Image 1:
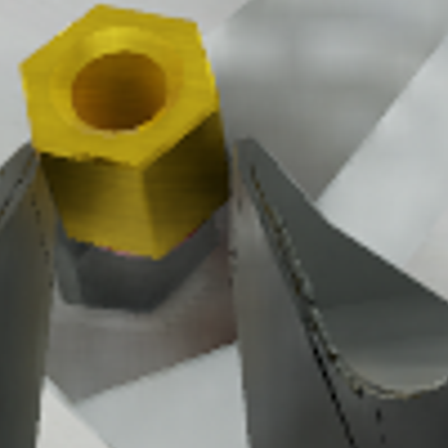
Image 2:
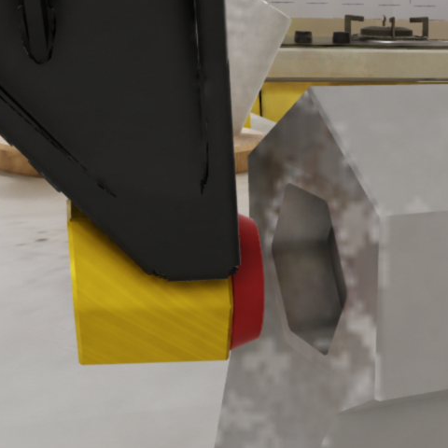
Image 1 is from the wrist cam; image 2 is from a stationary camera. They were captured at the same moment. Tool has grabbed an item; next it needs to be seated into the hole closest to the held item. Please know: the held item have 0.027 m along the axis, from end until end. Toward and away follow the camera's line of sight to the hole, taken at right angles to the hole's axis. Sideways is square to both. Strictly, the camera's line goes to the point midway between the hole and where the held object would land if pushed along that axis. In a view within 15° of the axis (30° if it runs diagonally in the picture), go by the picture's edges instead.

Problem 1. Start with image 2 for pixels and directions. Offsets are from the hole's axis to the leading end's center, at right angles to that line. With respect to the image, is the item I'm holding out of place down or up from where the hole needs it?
down

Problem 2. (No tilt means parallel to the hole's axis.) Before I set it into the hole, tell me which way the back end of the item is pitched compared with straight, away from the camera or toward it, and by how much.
Away from the camera by 13°

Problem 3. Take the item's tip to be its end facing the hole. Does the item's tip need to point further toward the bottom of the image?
No

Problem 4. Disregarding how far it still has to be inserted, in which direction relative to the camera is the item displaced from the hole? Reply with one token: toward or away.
away

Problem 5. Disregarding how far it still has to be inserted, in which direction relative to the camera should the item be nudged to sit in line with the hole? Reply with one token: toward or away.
toward
